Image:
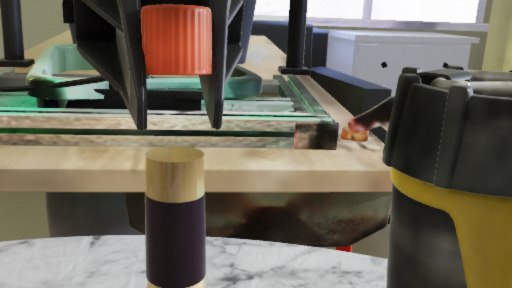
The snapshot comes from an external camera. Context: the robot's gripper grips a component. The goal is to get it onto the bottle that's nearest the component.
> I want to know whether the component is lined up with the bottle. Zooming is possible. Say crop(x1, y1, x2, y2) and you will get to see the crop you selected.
crop(80, 10, 300, 230)
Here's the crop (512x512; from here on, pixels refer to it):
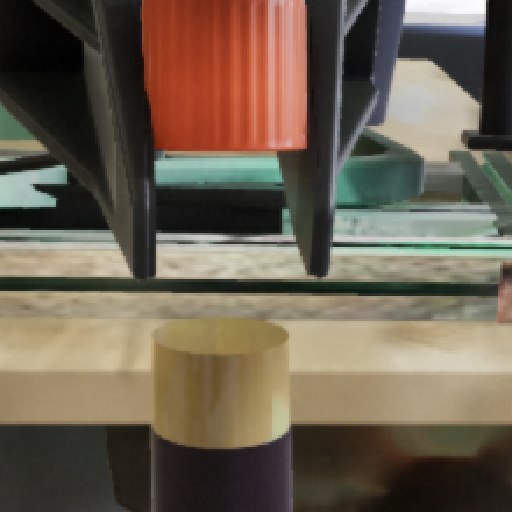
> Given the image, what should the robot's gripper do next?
Swing the component's tail end 5° closer to the camera, pivoting on its lower end. Shift the component 1 mm left and 2 mm closer to the camera. Then guide it straight on.
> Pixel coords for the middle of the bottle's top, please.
[220, 334]
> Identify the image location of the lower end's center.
[227, 148]
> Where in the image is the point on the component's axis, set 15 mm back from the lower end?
[224, 43]
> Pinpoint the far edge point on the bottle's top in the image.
[220, 315]
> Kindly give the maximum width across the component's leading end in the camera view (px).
163
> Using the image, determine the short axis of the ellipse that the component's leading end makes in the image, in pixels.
8
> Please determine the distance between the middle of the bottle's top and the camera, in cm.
18.7 cm
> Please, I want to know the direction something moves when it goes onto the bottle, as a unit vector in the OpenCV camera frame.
[-0.04, 0.96, 0.26]
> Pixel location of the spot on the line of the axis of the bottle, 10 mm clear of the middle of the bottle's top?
[220, 269]
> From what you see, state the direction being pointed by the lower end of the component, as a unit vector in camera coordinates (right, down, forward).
[0.00, 0.98, 0.18]
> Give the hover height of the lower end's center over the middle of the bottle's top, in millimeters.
28
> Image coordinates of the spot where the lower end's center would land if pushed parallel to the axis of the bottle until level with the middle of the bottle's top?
[227, 330]
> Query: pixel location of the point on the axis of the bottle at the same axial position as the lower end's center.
[220, 150]
